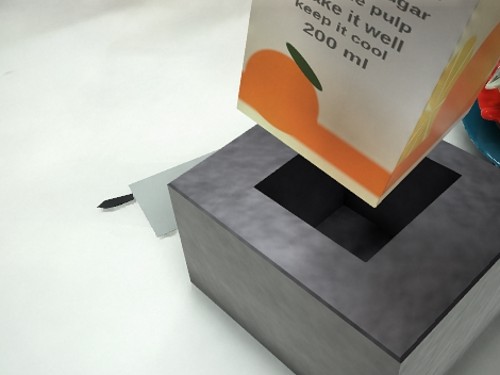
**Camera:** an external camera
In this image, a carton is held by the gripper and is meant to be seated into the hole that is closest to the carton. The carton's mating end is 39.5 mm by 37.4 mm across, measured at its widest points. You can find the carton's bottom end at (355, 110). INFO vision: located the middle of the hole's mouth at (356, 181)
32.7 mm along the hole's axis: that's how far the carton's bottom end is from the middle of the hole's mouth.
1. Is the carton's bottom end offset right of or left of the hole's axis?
Left

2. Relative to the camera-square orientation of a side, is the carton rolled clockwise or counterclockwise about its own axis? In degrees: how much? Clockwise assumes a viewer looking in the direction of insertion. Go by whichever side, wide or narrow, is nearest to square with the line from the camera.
20° clockwise

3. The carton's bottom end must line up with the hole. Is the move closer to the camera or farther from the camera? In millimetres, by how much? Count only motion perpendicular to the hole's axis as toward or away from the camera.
11.2 mm farther

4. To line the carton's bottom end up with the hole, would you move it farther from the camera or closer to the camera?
Farther

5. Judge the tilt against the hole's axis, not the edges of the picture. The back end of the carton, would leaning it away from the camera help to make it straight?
Yes

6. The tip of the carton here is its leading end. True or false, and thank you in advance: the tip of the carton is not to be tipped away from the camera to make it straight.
True

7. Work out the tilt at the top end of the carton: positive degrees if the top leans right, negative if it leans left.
+13°

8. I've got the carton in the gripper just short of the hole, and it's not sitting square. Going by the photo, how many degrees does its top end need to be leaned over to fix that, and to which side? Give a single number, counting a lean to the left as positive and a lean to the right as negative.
13°

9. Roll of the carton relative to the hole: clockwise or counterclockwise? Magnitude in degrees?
5° counterclockwise

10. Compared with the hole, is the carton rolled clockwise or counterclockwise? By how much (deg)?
5° counterclockwise

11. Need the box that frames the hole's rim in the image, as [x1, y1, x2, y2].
[253, 116, 462, 263]

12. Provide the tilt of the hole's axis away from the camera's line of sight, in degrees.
46

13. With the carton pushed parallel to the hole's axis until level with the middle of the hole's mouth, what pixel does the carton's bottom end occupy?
(348, 210)

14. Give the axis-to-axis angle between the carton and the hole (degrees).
14
